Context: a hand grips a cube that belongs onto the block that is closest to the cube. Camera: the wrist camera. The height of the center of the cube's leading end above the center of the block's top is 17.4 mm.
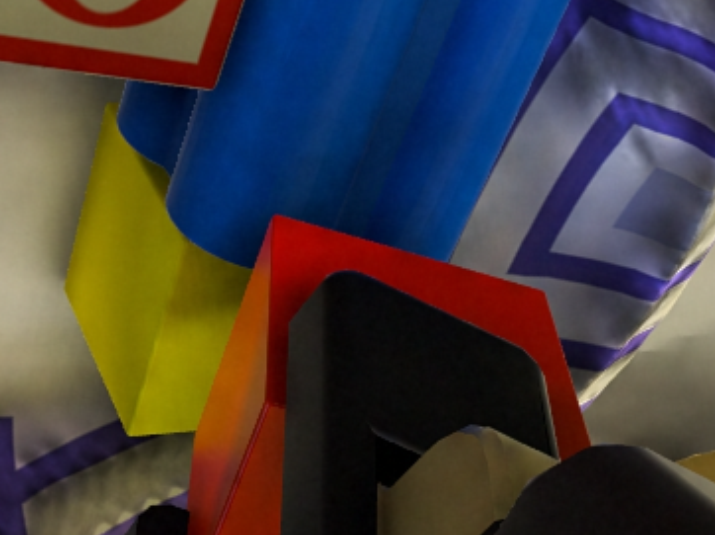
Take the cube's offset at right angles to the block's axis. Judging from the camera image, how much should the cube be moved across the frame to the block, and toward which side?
7.5 mm toward the left

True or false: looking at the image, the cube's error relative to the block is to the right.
True

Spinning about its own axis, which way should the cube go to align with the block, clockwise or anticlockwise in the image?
It should go anticlockwise.

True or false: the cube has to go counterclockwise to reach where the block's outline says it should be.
True.

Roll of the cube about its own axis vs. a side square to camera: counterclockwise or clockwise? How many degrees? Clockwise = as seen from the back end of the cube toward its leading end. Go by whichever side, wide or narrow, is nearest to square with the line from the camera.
22.9° clockwise

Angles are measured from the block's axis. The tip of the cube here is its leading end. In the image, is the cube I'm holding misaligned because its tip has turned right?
Yes

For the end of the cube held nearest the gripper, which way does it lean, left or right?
left

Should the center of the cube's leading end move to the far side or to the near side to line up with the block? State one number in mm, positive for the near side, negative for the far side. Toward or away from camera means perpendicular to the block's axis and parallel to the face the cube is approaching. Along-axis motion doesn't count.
-8.1

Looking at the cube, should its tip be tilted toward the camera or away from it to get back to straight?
toward

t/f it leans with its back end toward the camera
true

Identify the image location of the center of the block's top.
(270, 340)

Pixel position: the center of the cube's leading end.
(365, 364)

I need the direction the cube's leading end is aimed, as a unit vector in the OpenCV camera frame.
[-0.09, -0.57, 0.82]

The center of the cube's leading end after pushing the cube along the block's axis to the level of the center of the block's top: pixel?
(299, 265)

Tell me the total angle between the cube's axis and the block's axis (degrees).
24.4
